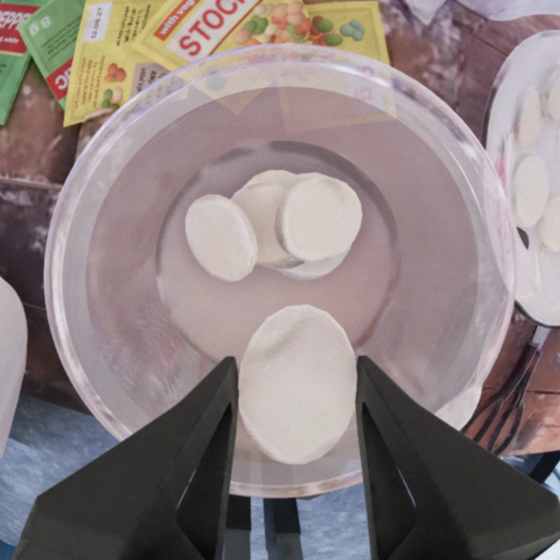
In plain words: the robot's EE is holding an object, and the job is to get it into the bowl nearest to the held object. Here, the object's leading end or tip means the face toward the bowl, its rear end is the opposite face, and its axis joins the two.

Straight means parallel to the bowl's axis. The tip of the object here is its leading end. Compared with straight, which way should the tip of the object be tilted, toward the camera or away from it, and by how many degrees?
Toward the camera, 6.9°
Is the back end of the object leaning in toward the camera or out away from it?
toward
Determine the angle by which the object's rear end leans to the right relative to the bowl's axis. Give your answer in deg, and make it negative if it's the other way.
-9.6
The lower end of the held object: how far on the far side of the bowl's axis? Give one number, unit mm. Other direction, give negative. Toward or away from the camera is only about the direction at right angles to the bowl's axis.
21.0
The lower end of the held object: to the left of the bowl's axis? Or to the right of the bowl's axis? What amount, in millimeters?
Left, 4.9 mm
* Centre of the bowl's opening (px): [297, 326]
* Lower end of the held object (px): [297, 389]
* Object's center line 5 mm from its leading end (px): [296, 397]
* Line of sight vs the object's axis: 30.9°
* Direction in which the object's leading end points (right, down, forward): [0.10, -0.24, 0.97]
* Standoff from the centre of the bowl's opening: 5.5 mm
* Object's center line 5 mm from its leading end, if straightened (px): [299, 398]
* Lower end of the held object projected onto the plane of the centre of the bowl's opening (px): [295, 381]
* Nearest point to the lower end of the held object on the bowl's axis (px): [299, 333]
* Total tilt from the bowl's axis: 11.8°
